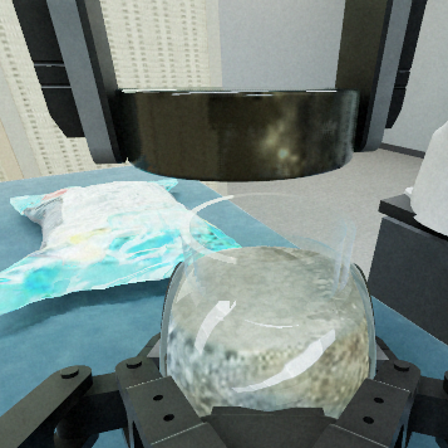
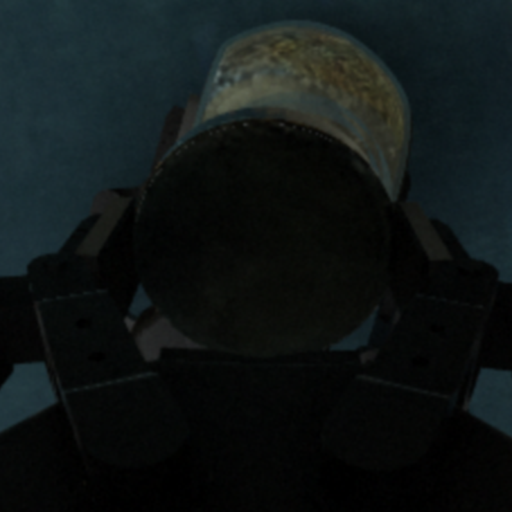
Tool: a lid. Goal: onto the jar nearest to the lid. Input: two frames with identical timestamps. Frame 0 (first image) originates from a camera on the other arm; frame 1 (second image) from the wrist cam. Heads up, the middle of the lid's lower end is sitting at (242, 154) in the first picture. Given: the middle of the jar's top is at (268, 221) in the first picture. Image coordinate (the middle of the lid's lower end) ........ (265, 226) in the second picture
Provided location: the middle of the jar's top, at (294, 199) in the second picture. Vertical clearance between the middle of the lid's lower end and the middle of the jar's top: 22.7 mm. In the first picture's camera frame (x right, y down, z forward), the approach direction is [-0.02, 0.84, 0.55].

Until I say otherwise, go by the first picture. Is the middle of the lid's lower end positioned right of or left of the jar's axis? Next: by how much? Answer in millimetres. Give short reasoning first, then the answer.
Leading end at (242, 154), jar at (268, 221)
Gap along the axis ≈ 22.7 mm
Pushed straight on, it lands at (244, 222)
Its miss has a component of 23.8 px left
Scale that way ≈ 2.88 px/mm
Offset = 23.8 / 2.88 = 8.3 mm
Answer: 8.3 mm left

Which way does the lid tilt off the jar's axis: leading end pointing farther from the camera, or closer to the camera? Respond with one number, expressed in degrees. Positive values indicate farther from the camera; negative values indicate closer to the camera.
-2

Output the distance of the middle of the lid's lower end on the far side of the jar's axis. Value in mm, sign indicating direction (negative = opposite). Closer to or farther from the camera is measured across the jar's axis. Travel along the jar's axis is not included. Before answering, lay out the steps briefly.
The first picture: leading end at (242, 154), jar at (268, 221)
The second picture: leading end at (265, 226), jar at (294, 199)
Let g be the gap along the axis, d the offset away from the first picture's camera, and s the offset to the right in the first picture
s ≈ -8.2 mm
In the first picture it looks 20.0 mm out along the axis: 0.91 g + 0.41 d + 0.02 s = 20.0
In the second picture it looks 6.7 mm out along the axis: 0.35 g - 0.88 d + 0.32 s = 6.7
Solving: g = 22.8 mm, d = -1.5 mm
Answer: -1.5
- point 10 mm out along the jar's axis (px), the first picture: (268, 193)
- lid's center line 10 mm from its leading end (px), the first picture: (241, 117)
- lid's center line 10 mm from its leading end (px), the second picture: (264, 240)
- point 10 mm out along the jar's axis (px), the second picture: (295, 211)
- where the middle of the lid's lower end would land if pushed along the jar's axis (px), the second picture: (266, 197)
